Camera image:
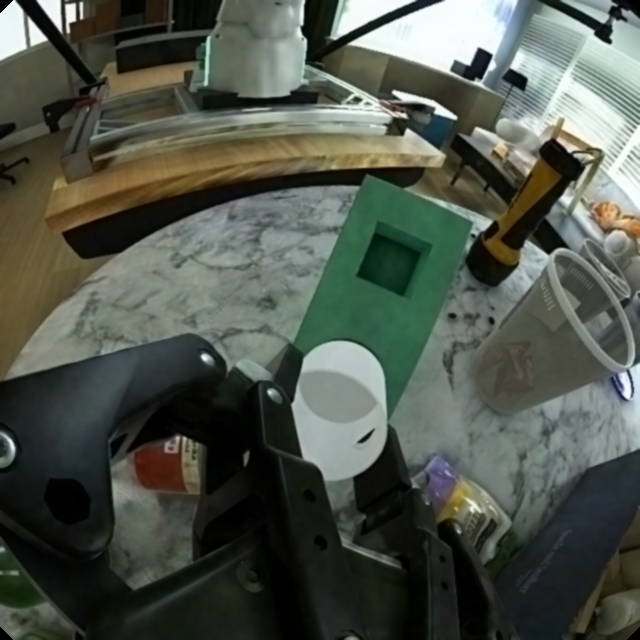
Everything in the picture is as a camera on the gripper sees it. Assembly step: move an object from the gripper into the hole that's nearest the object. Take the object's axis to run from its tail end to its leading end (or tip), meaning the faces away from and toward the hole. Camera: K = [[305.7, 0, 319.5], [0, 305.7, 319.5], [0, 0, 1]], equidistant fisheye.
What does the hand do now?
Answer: Tilt the object's tail end 4° to the right and 5° toward the viewer, pivoting on its leading end. Shift the object 1.9 mm away from the viewer. Then guide it straight in.
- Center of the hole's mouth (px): (341, 381)
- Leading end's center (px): (340, 383)
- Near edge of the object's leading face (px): (346, 340)
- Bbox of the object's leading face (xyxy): [297, 340, 384, 423]
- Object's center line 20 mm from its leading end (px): (334, 398)
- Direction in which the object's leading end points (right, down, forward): [0.19, -0.14, 0.97]
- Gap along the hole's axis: 11.5 mm
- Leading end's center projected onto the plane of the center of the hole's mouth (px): (341, 377)
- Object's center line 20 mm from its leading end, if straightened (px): (338, 396)
